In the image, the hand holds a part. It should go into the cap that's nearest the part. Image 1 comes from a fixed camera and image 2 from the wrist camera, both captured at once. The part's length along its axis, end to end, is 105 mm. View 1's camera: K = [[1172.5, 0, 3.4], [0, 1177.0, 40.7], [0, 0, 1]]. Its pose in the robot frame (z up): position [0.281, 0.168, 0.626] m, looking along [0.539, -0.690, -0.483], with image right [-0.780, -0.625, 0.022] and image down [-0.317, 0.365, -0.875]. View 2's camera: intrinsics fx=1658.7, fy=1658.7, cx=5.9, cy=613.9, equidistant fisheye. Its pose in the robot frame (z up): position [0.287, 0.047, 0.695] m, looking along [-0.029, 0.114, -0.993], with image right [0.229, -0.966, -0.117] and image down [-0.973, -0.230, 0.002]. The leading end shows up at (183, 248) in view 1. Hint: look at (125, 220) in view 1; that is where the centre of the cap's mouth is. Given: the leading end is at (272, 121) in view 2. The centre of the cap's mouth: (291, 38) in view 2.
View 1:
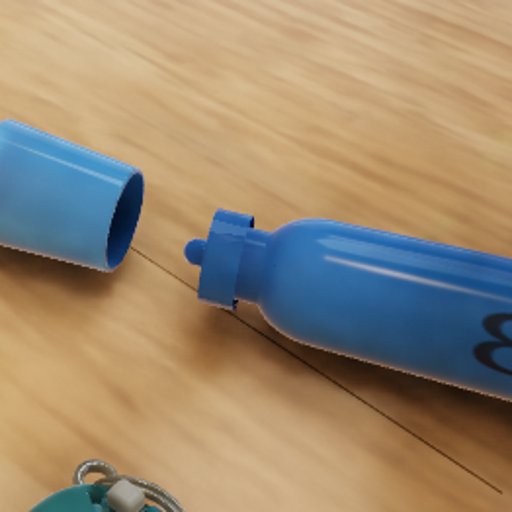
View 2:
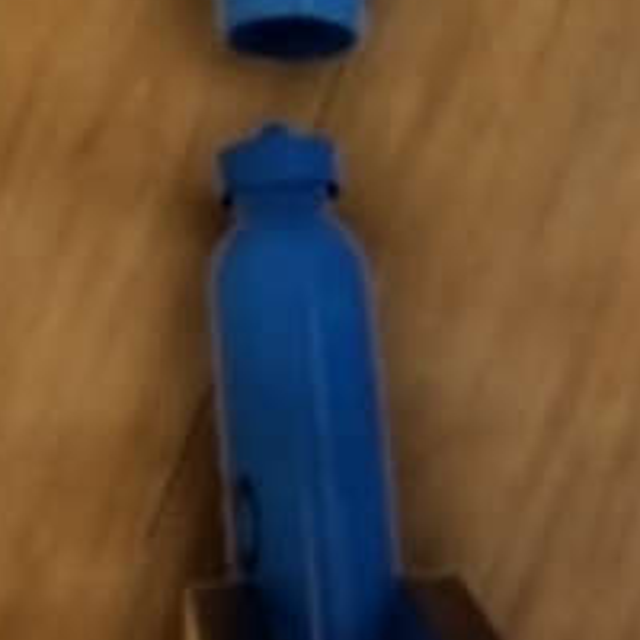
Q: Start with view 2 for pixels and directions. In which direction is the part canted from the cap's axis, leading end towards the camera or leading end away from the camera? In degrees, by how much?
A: 0 deg
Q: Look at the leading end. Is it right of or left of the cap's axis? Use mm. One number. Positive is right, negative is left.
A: -2
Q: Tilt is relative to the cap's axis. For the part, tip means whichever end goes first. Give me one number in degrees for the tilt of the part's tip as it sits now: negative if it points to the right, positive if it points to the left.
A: +6°
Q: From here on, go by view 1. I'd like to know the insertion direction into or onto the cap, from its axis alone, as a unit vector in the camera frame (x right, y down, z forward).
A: [-0.89, -0.24, 0.39]
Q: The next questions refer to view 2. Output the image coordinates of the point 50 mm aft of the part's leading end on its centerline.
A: (316, 591)
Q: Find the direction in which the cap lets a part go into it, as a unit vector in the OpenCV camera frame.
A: [0.03, -1.00, 0.00]
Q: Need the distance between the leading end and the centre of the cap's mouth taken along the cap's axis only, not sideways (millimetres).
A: 10 mm
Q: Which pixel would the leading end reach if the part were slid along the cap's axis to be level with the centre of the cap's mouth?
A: (272, 38)
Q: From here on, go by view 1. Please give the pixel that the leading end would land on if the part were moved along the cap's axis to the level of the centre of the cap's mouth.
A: (119, 228)
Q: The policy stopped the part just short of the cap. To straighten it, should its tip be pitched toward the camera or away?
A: Its tip should be pitched away from the camera.
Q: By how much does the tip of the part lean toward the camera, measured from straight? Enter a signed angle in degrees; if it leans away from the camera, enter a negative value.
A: 4°
